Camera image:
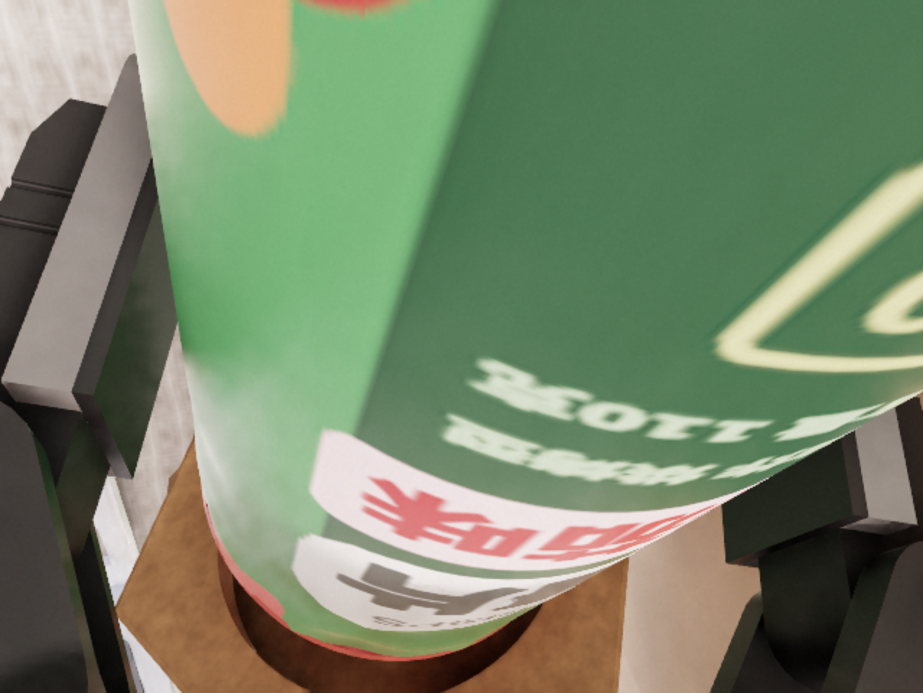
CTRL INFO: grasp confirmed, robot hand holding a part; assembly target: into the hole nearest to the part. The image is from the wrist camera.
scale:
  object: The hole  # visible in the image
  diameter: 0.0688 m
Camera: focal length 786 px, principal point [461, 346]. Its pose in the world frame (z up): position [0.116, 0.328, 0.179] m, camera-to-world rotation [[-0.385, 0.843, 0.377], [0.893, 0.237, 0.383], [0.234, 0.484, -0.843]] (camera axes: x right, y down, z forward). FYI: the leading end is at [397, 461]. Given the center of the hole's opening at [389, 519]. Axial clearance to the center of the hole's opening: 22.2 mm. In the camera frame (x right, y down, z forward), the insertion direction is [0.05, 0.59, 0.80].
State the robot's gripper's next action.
Swing the part's tail end 13.5° left and 12.8° farther from the camera, pivoting on its leading end. Shift the part 4 mm left. Then slide it straight in.

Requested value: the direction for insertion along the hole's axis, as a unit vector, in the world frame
[0.78, 0.49, -0.38]

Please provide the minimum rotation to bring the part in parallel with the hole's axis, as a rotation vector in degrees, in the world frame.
[11, -8, 13]

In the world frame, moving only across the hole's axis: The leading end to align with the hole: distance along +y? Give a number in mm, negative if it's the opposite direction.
-4
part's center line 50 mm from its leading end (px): [464, 327]
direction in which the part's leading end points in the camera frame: [-0.24, 0.46, 0.86]
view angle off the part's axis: 21.6°
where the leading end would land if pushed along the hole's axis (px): [410, 514]
